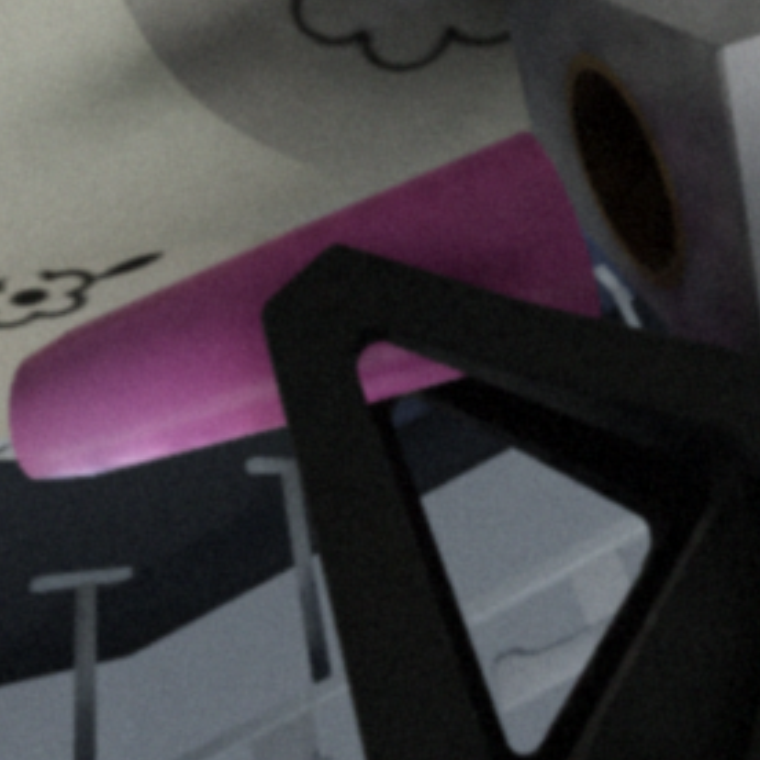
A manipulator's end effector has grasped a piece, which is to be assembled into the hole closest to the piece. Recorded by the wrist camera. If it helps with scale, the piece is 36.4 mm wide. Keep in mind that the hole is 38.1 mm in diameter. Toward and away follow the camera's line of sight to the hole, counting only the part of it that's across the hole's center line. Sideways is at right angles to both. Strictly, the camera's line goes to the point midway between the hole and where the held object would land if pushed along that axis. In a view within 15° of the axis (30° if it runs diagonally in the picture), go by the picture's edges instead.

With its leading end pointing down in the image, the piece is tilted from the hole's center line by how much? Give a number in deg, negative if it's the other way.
1
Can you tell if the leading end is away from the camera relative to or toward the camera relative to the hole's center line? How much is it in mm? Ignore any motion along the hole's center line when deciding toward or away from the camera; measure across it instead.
0 mm
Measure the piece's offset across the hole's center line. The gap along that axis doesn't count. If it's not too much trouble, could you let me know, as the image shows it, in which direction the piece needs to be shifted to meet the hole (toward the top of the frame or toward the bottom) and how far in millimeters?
Toward the top of the frame, 6 mm
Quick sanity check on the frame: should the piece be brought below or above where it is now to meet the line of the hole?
Above
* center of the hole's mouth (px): (617, 167)
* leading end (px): (554, 231)
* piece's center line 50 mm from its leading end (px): (269, 332)
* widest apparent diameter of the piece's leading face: 221 px
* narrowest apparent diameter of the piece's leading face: 47 px
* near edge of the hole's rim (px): (653, 151)
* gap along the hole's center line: 16 mm
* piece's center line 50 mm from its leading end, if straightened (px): (271, 339)
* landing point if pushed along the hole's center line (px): (631, 201)
